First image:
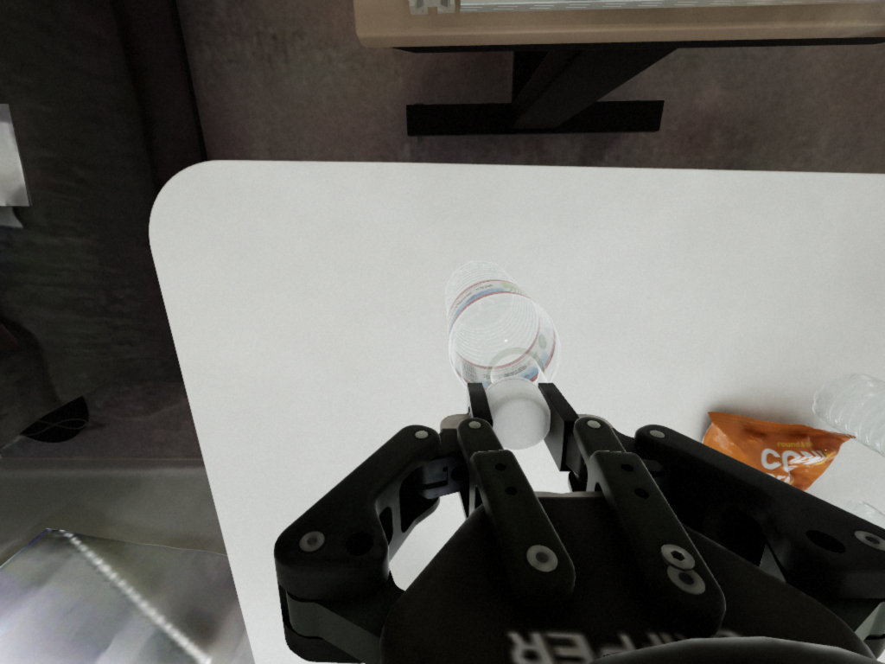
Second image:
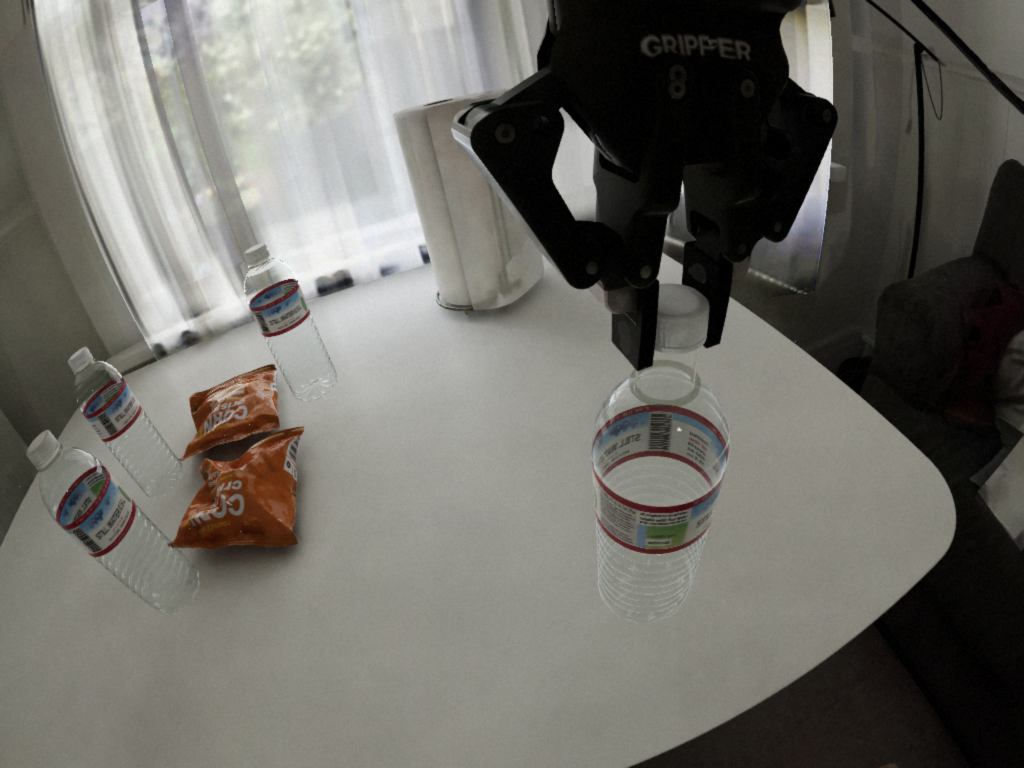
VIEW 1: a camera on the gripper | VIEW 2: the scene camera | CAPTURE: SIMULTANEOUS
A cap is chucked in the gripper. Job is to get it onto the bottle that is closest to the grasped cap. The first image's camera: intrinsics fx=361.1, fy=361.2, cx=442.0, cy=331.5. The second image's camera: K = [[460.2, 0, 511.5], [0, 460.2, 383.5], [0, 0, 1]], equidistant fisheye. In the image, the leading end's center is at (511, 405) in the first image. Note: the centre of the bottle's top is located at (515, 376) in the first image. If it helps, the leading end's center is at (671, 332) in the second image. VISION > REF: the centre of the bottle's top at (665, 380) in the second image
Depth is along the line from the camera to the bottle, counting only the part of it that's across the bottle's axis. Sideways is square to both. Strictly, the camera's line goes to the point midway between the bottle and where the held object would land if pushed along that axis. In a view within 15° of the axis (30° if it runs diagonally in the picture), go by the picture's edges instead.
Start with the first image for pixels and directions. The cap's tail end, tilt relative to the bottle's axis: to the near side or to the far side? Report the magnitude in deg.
near side, 3°
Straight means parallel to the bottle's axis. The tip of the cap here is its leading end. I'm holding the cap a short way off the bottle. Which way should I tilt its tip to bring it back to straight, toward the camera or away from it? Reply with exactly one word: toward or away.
toward
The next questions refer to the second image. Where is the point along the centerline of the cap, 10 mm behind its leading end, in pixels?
(672, 310)
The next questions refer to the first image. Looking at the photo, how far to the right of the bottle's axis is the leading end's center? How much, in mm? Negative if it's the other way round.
-6.9
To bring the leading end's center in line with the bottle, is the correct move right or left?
right
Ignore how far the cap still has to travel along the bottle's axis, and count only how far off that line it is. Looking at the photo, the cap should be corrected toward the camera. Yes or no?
Yes
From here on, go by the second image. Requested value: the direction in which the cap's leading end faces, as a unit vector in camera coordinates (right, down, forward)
[0.14, 0.76, 0.64]
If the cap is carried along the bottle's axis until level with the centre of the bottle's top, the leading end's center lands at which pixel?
(669, 370)
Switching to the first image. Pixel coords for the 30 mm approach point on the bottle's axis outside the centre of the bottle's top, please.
(530, 409)
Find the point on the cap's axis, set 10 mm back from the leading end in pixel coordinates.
(515, 416)
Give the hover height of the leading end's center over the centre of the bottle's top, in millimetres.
18.6 mm
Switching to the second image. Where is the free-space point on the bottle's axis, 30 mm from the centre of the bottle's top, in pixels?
(667, 316)
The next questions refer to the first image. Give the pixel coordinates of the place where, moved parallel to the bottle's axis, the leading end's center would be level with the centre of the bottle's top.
(504, 385)
